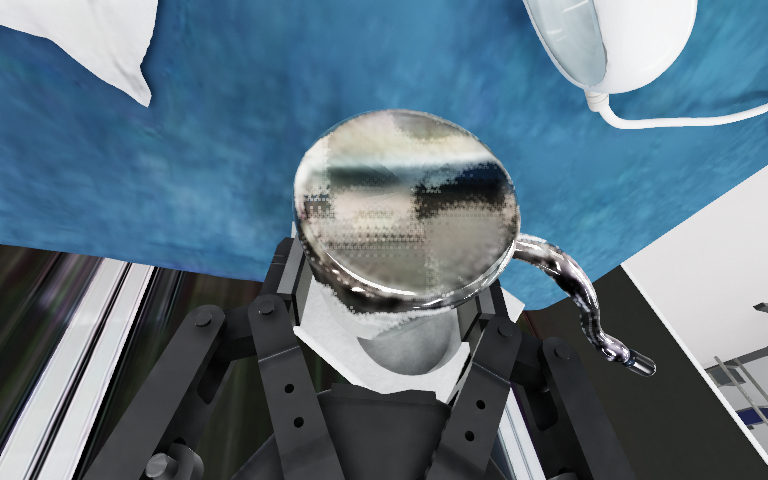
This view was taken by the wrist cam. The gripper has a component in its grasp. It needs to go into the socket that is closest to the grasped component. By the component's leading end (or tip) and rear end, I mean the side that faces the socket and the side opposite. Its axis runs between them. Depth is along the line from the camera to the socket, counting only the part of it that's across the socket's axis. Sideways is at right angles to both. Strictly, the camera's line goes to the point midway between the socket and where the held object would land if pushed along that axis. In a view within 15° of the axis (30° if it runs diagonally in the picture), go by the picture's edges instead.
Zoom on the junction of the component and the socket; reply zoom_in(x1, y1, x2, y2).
zoom_in(200, 160, 520, 480)
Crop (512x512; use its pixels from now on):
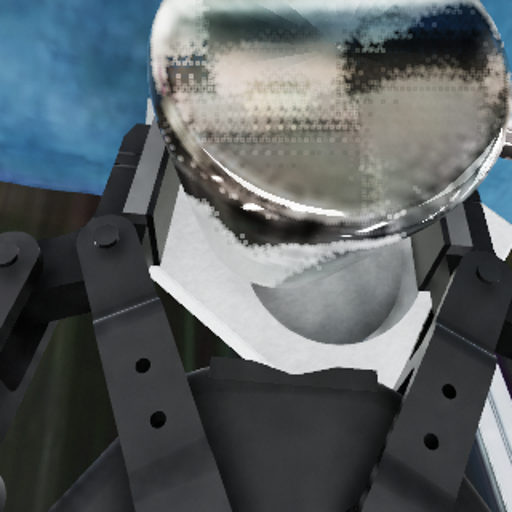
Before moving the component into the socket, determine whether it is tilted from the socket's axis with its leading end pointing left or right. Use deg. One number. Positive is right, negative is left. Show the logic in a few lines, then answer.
Leading end at [283, 199]
50 mm back along its center line: [305, 134]
If it were straight, that would be at [306, 135]
The difference has a component of 1.3 px left
At about 4.02 px/mm, that's 1.3 / 4.02 = 0.3 mm
Its rear end leans asin(0.3 / 50) = 0° that way
Final answer: 0
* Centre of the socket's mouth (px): [336, 243]
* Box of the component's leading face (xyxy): [196, 121, 367, 288]
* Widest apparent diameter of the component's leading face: 173 px
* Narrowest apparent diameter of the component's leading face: 165 px
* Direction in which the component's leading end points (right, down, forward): [-0.13, 0.44, 0.89]
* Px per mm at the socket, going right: 2.8
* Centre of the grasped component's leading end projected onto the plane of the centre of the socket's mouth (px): [278, 214]
